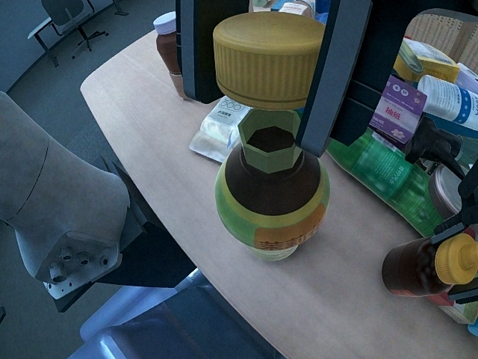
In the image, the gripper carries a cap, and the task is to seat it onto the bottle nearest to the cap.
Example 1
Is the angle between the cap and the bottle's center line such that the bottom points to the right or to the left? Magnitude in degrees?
left, 4 degrees

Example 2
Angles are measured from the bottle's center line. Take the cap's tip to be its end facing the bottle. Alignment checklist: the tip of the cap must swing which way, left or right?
right

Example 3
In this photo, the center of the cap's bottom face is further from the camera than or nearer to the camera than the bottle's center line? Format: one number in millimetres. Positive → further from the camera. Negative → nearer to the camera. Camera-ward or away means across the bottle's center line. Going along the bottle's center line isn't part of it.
-3.0

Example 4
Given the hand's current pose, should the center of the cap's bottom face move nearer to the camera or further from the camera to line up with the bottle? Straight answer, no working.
further

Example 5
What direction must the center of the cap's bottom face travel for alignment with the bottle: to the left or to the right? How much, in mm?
left, 1.4 mm

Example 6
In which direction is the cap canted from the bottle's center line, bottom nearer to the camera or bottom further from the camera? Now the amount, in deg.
nearer, 6 degrees
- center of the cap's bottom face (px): [272, 77]
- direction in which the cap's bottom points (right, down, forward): [0.07, 0.54, 0.84]
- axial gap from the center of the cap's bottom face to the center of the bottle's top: 26.5 mm
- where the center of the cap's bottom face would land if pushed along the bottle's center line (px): [274, 133]
